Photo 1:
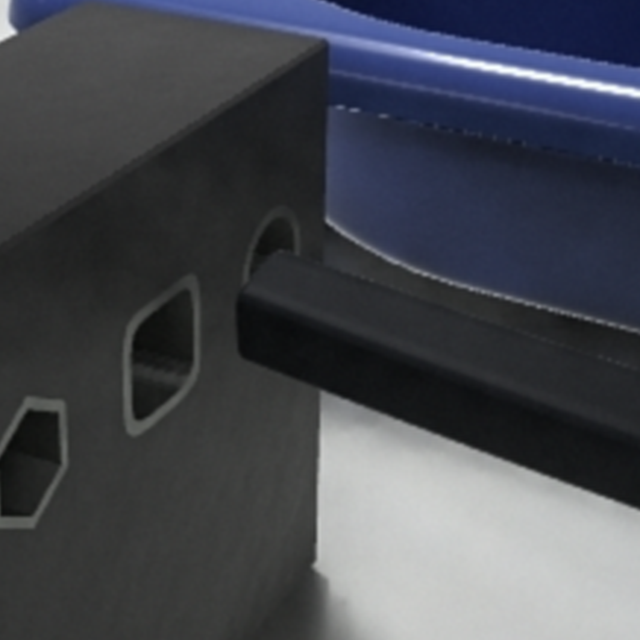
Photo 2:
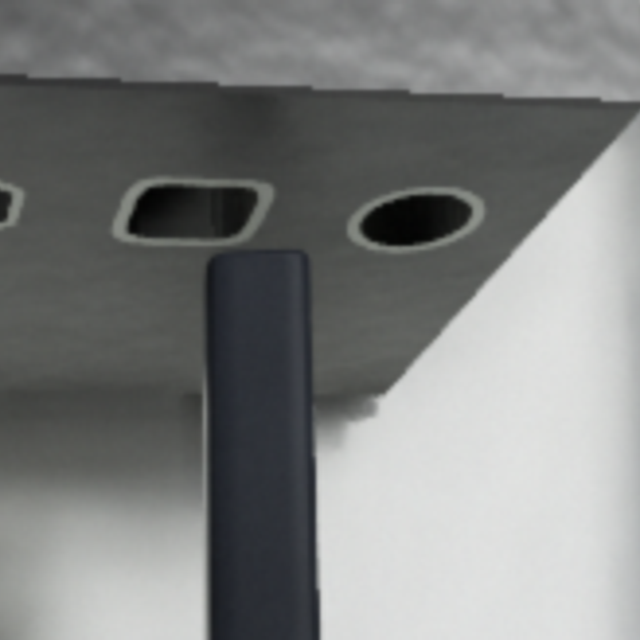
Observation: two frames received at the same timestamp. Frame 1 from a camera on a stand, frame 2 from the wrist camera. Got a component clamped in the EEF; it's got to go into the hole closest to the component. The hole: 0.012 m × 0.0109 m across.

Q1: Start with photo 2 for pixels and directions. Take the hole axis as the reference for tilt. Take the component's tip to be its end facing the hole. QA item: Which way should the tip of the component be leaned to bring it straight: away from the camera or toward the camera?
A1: The tip should be leaned 4.8° away from the camera.

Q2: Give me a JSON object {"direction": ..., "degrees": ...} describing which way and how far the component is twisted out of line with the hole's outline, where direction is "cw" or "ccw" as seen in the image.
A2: {"direction": "ccw", "degrees": 9.3}

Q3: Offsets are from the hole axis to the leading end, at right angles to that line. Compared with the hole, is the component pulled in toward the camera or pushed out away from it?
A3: Pulled in

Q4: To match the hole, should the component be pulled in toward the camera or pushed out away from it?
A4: Pushed out

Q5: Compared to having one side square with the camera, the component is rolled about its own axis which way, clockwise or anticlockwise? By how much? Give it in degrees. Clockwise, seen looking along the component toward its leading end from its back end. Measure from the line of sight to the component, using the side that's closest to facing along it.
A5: Clockwise, 6.8°

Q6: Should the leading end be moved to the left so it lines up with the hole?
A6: Yes

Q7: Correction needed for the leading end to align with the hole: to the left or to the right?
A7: Left
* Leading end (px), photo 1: (255, 303)
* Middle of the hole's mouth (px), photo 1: (163, 355)
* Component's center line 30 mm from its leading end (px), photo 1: (553, 399)
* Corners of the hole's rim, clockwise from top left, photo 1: (129, 330), (193, 280), (194, 378), (132, 431)
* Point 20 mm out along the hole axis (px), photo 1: (350, 405)
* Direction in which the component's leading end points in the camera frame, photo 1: [-0.87, -0.27, 0.41]
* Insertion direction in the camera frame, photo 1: [-0.87, -0.20, 0.46]
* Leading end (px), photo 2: (255, 264)
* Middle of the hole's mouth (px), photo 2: (191, 213)
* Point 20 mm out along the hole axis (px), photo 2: (198, 411)
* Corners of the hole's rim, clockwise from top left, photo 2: (143, 183), (266, 187), (236, 241), (121, 237)
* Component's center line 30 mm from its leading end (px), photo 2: (261, 580)
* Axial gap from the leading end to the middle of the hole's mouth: 7.6 mm
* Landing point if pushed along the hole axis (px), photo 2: (252, 187)
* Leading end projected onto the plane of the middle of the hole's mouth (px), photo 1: (186, 286)

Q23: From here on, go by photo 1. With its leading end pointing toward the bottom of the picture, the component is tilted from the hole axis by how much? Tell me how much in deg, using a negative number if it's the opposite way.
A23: -3.8

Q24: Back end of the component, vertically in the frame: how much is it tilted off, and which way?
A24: 3.8°, down
